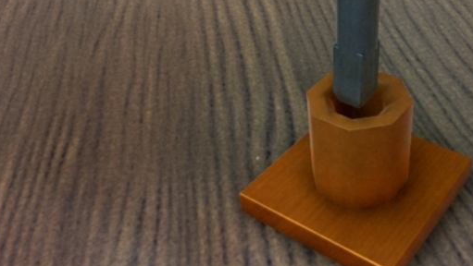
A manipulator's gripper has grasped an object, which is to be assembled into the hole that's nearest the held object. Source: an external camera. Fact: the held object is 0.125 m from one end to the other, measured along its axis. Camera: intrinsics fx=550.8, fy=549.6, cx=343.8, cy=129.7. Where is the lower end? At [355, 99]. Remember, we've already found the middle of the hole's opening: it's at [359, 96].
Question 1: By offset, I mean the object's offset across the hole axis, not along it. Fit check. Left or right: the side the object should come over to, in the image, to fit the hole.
Right

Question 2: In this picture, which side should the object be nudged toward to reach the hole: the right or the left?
It should be nudged toward the right.

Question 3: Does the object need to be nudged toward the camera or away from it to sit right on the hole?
Away from it

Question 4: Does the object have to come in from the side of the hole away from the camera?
No

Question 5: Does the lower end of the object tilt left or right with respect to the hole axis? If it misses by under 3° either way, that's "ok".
ok

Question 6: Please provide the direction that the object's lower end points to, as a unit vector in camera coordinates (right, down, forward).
[0.00, 0.77, 0.64]

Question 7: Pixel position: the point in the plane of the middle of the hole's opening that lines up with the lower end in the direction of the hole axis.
[355, 109]

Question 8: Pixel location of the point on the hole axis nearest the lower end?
[359, 86]
